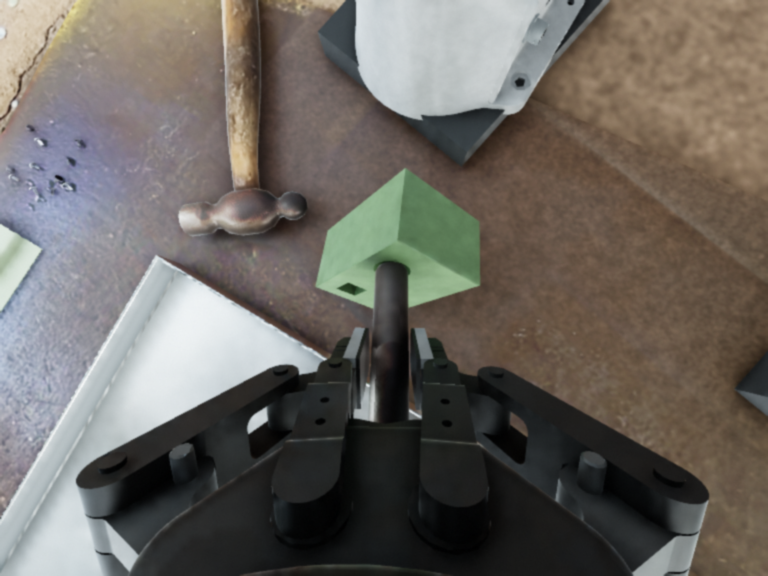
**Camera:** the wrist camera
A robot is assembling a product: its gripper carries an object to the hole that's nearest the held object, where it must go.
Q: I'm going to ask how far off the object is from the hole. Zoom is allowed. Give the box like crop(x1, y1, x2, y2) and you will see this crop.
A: crop(310, 220, 460, 370)
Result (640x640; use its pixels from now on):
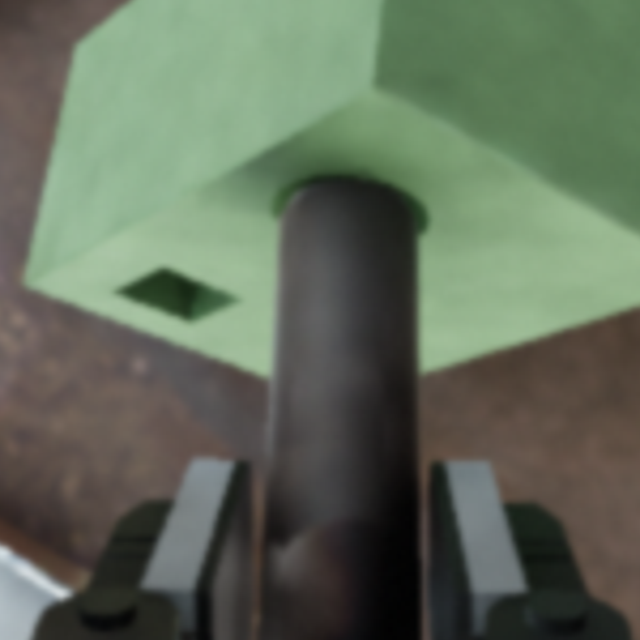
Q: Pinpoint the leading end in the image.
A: [348, 206]
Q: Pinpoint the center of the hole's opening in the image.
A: [349, 215]
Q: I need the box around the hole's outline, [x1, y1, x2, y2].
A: [271, 175, 429, 250]
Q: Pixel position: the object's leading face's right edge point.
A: [413, 208]
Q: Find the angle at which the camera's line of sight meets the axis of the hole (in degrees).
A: 63 deg
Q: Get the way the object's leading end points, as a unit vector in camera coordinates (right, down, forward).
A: [0.03, -0.92, 0.40]
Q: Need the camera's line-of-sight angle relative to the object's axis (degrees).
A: 63 deg
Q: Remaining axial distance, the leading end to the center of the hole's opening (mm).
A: 0.9 mm
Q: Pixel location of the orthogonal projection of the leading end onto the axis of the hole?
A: [349, 221]
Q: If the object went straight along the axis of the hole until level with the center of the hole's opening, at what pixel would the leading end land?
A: [349, 200]
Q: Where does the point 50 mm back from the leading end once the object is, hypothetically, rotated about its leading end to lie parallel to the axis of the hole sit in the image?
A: [303, 595]
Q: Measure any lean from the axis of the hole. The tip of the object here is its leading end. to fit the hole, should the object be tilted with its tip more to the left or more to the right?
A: right
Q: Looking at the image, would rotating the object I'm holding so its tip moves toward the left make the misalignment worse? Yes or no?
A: Yes
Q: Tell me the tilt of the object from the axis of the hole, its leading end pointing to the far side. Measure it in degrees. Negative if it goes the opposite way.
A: -1
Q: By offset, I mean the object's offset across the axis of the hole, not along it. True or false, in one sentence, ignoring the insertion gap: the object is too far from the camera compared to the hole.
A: False, it is not too far from the camera.
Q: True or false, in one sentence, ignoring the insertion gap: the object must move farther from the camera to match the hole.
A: True, it must move farther from the camera.
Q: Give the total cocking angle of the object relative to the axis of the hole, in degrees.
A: 5 deg
